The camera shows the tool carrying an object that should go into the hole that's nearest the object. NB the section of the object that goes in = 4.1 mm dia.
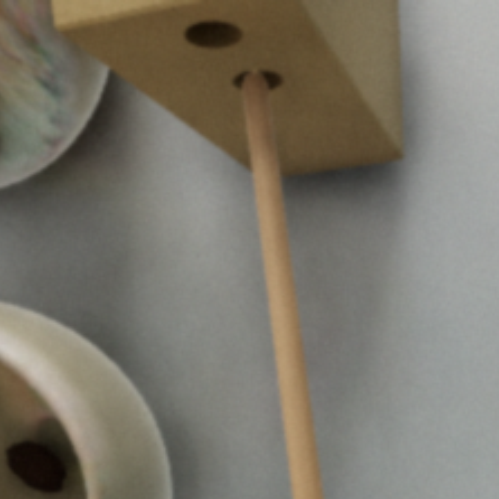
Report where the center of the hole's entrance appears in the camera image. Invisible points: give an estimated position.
(213, 35)
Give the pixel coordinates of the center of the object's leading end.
(253, 74)
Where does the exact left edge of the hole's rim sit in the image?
(184, 35)
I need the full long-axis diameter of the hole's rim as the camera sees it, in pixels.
58 px
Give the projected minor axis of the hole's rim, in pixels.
27 px
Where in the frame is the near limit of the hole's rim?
(211, 20)
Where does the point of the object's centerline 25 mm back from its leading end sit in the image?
(276, 250)
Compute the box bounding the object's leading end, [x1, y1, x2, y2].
[240, 66, 266, 82]
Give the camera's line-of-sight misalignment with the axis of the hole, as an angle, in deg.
68°
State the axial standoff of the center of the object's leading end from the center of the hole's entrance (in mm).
4.1 mm
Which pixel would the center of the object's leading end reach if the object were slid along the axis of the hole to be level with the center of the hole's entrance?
(250, 41)
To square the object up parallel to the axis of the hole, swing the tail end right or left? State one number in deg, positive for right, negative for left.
-3
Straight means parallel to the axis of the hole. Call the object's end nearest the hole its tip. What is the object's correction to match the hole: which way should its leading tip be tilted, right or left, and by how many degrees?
Right, 3 degrees
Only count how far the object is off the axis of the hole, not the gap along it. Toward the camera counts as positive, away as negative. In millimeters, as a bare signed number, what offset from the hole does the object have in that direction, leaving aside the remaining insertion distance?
-2.4
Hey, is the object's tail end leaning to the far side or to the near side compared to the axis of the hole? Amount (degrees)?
Near side, 10°
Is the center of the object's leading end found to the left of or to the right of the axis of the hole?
Right
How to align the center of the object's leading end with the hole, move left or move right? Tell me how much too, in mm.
Left, 5.3 mm
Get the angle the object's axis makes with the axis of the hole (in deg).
10°
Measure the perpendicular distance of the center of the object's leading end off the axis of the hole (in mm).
5.8 mm
